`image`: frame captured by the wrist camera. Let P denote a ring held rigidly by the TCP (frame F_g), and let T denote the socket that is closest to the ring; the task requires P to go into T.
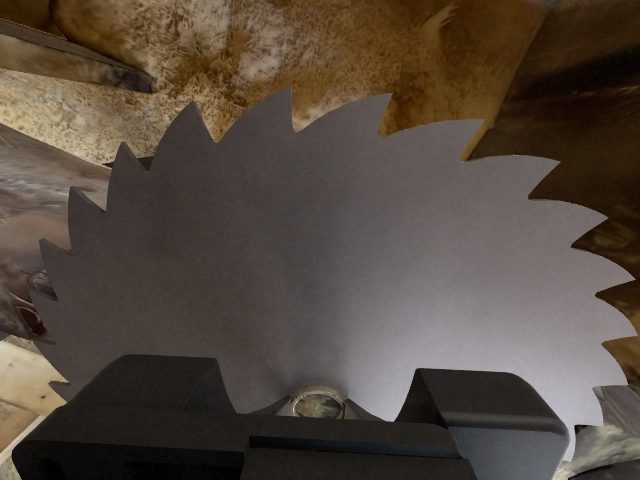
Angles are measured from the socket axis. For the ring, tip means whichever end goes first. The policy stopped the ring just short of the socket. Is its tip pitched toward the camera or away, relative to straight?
Its tip is pitched away from the camera.
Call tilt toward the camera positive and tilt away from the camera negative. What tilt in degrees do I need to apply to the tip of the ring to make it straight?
+4°
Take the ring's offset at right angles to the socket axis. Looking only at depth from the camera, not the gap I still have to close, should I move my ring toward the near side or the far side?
Toward the far side.
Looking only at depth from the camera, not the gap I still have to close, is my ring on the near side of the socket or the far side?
It's on the near side.
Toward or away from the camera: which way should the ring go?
Away from the camera
